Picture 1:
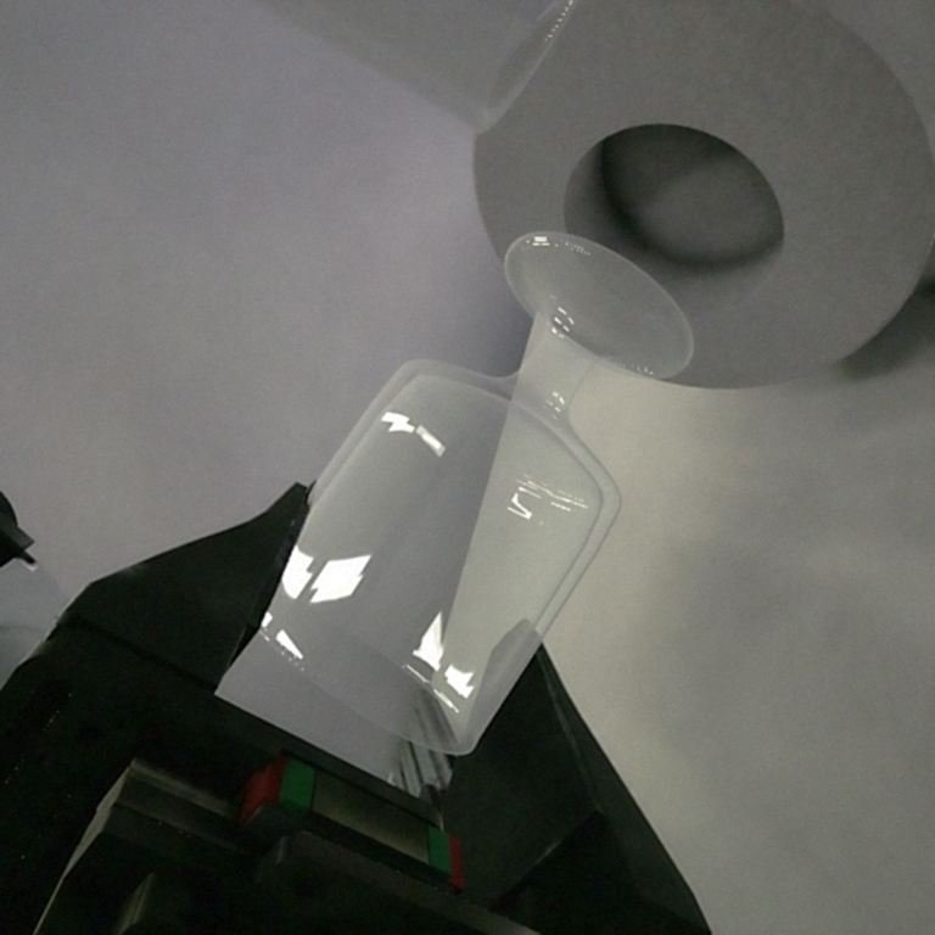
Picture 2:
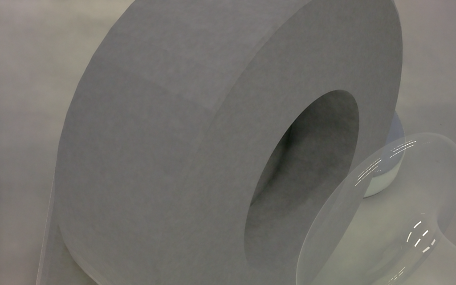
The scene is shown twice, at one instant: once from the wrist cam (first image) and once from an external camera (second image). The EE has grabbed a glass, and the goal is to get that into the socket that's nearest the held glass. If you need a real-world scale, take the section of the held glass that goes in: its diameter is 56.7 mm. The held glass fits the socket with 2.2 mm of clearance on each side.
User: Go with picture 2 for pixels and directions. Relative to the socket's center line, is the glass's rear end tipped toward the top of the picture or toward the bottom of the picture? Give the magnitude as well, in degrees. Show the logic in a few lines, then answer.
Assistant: Leading end at (377, 225)
10 mm back along its center line: (408, 249)
If it were straight, that would be at (414, 244)
The difference has a component of 6.9 px toward the bottom of the picture
At about 4.02 px/mm, that's 6.9 / 4.02 = 1.7 mm
Its rear end leans asin(1.7 / 10) = 10° that way, so its leading end points toward the top of the picture
Final answer: down, 10 degrees
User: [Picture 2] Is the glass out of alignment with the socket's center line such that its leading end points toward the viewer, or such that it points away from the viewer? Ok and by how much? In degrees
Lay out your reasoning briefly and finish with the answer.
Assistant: Leading end at (377, 225)
10 mm back along its center line: (408, 249)
If it were straight, that would be at (414, 244)
The difference has a component of 1.6 px toward the viewer
At about 0.69 px/mm, that's 1.6 / 0.69 = 2.3 mm
Its rear end leans asin(2.3 / 10) = 13° that way, so its leading end points away from the viewer
Final answer: away, 13 degrees
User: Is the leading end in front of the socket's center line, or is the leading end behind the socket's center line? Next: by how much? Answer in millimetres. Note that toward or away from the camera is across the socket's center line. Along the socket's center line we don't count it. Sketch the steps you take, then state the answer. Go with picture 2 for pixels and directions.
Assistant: Picture 2: leading end at (377, 225), socket at (307, 184)
Picture 1: leading end at (599, 303), socket at (664, 233)
Let g be the gap along the axis, d the offset away from picture 2's camera, and s the offset downward in picture 2
s ≈ 1.4 mm
In picture 2 it looks 20.9 mm out along the axis: 0.93 g + 0.38 d = 20.9
In picture 1 it looks 22.7 mm out along the axis: 0.66 g - 0.53 d + 0.54 s = 22.7
Solving: g = 26.1 mm, d = -8.9 mm
Final answer: in front, 8.9 mm
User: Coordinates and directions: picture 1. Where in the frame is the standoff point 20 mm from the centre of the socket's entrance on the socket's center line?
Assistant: (636, 280)
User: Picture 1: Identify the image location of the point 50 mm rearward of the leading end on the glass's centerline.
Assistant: (497, 456)
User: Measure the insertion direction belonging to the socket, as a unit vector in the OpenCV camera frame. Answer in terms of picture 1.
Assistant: [0.50, -0.77, 0.40]
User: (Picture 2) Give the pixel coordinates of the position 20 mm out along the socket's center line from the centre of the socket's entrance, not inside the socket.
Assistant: (366, 214)
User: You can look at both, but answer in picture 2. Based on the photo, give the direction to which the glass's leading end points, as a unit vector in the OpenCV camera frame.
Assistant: [-0.53, -0.46, 0.72]
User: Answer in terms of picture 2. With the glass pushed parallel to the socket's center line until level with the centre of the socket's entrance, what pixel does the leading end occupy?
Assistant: (295, 183)
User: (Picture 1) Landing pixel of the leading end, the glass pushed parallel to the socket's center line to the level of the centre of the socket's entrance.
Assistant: (637, 242)
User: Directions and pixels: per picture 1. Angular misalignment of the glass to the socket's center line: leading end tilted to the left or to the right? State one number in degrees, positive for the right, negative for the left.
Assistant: 2
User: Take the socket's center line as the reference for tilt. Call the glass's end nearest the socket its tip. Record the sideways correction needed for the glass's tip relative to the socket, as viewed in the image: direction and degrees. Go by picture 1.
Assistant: Left, 2°
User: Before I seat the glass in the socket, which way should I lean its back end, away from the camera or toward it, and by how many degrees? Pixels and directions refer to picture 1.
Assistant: Toward the camera, by 17 degrees.
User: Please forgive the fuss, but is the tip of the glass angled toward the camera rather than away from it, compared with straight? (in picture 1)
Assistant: Yes
